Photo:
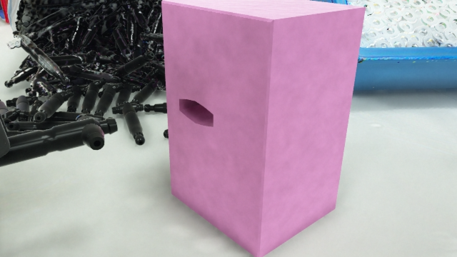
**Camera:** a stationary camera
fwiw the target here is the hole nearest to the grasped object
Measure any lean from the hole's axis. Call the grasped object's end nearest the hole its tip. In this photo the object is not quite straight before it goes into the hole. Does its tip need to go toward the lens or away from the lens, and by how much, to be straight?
Away from the lens, 11°

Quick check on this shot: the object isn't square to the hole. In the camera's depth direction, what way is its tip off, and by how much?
Toward the camera, 11°

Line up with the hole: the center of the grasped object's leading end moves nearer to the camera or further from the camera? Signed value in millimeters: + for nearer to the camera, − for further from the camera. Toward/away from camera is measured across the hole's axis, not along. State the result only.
0.4

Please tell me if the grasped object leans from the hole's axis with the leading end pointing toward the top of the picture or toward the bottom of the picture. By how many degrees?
2° down

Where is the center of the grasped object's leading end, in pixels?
[115, 124]

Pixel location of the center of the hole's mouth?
[195, 112]

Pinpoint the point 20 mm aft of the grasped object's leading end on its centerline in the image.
[53, 139]

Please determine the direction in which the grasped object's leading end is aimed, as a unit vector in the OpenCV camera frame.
[0.86, -0.25, 0.44]

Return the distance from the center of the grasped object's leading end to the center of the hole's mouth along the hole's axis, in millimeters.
32.7

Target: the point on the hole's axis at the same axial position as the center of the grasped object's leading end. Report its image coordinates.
[119, 134]

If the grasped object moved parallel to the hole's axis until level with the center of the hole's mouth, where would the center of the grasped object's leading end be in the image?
[192, 103]

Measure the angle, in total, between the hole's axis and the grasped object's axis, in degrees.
12
